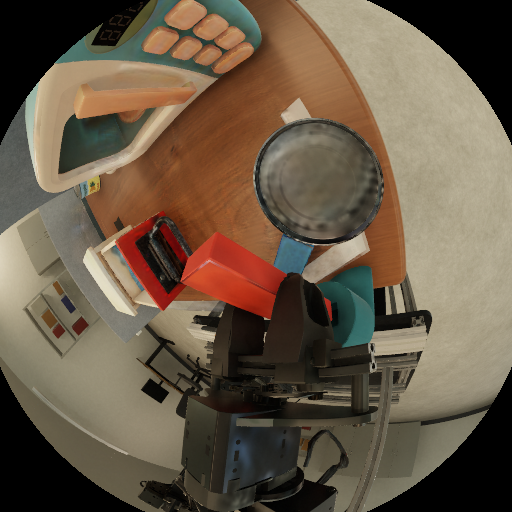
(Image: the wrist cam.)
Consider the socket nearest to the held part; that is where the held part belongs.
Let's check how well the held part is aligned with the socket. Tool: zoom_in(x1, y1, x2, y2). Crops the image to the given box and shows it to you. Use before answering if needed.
zoom_in(140, 200, 390, 450)
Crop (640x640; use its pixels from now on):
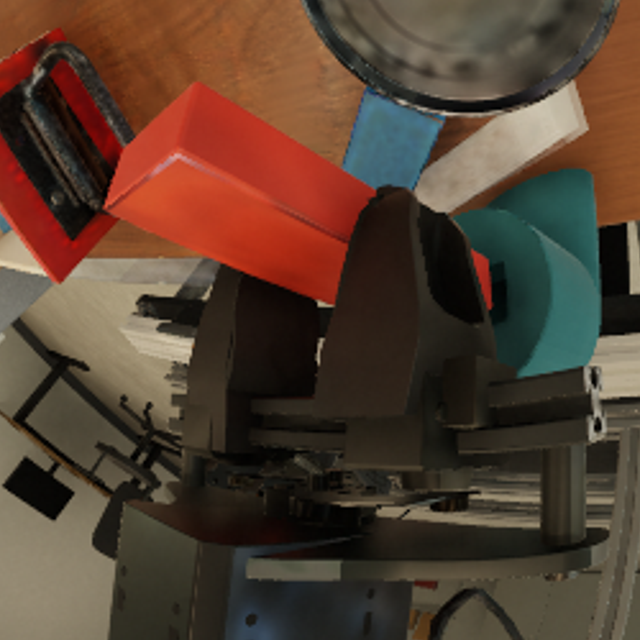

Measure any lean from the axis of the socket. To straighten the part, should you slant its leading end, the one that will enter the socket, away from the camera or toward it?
toward

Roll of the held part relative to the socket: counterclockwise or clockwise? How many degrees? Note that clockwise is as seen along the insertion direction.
counterclockwise, 1°

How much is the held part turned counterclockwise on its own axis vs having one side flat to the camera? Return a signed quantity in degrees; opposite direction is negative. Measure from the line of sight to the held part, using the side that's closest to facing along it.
+33
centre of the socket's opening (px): [459, 303]
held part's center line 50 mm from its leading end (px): [310, 234]
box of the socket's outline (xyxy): [416, 260, 508, 342]
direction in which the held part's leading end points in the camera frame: [0.74, 0.45, 0.50]
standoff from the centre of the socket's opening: 6.8 mm
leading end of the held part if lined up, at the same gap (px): [444, 297]
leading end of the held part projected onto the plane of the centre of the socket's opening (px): [460, 302]
